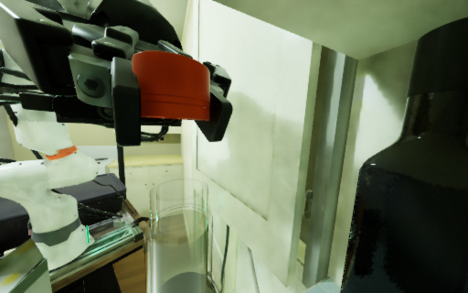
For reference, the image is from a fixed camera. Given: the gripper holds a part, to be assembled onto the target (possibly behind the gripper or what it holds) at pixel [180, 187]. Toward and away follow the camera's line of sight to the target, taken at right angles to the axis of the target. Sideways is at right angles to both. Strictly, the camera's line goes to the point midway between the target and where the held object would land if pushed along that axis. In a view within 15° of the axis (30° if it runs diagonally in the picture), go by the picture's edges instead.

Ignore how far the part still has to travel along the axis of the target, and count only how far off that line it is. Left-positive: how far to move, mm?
-2.2 mm

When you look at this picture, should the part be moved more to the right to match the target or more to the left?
right

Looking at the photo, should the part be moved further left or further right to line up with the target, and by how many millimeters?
Further right, 2.2 mm

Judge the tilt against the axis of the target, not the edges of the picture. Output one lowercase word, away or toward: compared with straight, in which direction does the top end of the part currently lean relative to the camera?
toward

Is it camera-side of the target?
No.

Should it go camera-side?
Yes.

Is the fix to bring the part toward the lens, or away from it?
Toward the lens, 3.6 mm.
